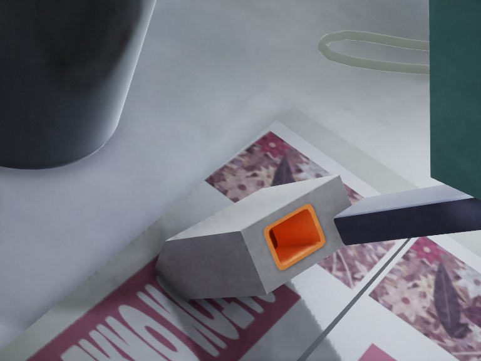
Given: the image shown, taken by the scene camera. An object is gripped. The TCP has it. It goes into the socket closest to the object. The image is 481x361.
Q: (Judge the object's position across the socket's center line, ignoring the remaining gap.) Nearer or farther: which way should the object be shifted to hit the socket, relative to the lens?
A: Nearer
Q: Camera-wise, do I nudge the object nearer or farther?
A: nearer
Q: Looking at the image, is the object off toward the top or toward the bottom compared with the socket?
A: It's off toward the top of the image.
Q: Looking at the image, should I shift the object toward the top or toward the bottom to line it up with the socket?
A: Shift it toward the bottom of the image.
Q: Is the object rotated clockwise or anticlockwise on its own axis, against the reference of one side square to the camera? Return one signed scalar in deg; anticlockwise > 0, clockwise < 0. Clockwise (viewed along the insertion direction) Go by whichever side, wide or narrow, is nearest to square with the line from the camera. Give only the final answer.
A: 20
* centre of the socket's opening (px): [295, 236]
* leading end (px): [354, 221]
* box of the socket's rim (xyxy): [267, 207, 322, 266]
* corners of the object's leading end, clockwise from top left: [330, 218], [364, 196], [376, 224], [343, 247]
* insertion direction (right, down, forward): [-0.57, 0.12, 0.81]
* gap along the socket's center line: 16.1 mm
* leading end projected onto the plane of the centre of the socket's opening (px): [320, 225]
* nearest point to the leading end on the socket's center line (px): [328, 232]
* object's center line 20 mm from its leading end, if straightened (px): [399, 215]
